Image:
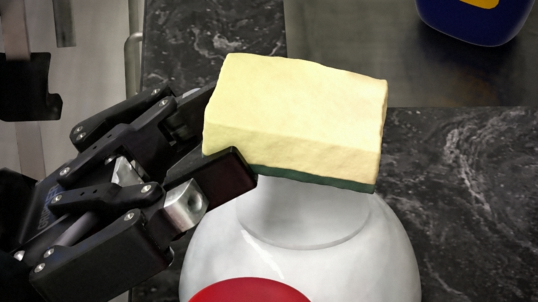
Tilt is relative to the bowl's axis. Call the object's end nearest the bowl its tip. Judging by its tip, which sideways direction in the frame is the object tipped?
Left
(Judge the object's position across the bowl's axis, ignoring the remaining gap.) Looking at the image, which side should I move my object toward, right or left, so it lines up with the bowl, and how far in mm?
Right, 4.4 mm
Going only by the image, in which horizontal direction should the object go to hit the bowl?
Rightward
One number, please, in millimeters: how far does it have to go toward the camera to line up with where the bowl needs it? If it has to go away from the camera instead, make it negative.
-2.6 mm
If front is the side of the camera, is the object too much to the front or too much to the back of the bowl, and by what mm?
Too much to the front, 2.6 mm.
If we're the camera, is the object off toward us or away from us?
toward us
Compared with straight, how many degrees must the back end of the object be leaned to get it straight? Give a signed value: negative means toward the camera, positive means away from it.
-4°
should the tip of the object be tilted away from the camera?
yes
